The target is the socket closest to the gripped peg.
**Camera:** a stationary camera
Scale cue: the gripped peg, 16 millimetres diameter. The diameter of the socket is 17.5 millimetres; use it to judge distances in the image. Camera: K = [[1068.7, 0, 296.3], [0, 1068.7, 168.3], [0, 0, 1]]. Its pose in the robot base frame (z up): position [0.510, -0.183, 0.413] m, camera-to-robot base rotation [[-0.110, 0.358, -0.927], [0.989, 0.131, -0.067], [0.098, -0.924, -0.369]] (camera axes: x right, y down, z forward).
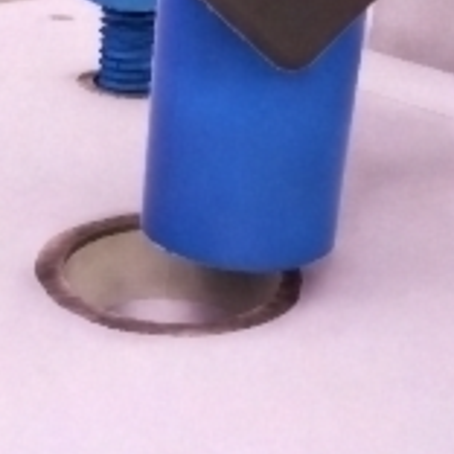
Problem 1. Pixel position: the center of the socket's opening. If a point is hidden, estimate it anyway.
(172, 268)
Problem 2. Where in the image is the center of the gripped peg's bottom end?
(238, 233)
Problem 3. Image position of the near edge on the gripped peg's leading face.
(238, 274)
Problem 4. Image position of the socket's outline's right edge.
(281, 275)
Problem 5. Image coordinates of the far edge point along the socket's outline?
(178, 222)
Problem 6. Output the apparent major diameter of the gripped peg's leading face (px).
196 px
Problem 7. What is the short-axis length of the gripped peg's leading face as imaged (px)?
74 px
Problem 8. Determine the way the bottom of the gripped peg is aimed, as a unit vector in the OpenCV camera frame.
[-0.12, 0.94, 0.31]
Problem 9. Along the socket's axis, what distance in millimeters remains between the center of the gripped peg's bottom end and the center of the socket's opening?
2.9 mm
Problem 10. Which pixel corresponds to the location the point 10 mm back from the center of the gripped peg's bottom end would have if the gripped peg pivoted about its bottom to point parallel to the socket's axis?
(247, 119)
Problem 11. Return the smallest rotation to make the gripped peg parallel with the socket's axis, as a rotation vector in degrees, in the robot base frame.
[1, 3, 0]
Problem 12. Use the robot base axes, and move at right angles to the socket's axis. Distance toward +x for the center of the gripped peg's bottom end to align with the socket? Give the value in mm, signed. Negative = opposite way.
+2.0
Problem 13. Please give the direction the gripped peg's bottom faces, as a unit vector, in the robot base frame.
[0.06, -0.02, -1.00]
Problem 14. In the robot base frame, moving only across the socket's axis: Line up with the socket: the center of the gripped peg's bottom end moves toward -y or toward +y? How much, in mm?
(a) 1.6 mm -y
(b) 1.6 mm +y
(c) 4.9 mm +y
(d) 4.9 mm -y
d
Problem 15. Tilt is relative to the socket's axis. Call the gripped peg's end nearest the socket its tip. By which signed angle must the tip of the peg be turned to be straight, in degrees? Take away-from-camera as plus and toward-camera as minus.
+3°
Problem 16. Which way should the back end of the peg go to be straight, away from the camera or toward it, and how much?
Toward the camera, 3 degrees.
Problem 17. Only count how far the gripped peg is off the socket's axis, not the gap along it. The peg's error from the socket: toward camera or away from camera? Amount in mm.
Away from camera, 1.2 mm.
